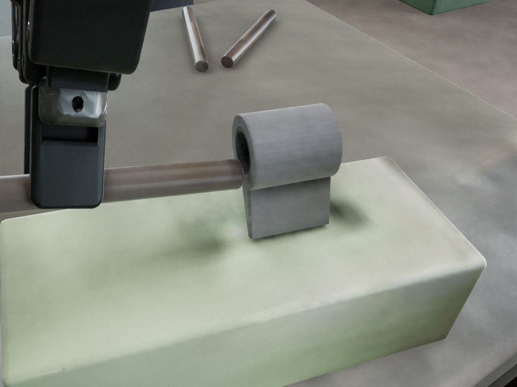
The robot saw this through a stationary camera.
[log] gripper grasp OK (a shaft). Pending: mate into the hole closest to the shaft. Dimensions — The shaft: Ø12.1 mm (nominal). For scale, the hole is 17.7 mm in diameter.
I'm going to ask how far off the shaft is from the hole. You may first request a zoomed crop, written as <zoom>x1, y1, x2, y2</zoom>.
<zoom>150, 100, 290, 240</zoom>
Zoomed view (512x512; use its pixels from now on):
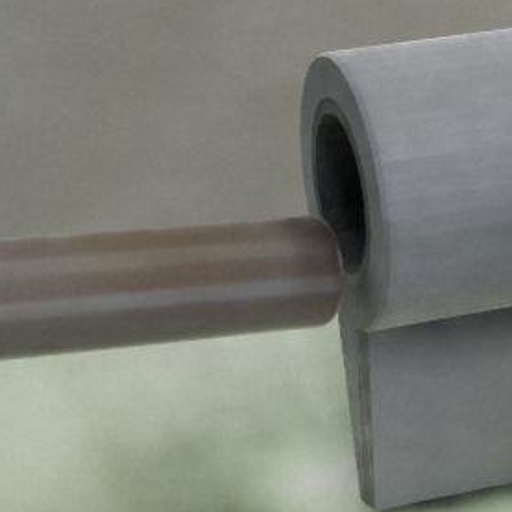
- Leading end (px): (322, 270)
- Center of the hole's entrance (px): (339, 194)
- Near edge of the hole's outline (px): (362, 188)
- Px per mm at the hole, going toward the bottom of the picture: 9.2
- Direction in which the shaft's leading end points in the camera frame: [0.88, -0.10, 0.46]
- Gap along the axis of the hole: 3 mm
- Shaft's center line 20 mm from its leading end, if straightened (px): (140, 300)
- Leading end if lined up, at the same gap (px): (311, 198)
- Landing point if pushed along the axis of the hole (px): (351, 266)
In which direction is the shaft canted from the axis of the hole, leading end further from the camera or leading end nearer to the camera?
Further
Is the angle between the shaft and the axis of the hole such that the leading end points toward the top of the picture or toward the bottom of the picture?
Down
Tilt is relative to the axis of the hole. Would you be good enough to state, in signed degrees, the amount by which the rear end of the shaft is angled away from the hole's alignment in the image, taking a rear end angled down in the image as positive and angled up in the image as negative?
-4.1°
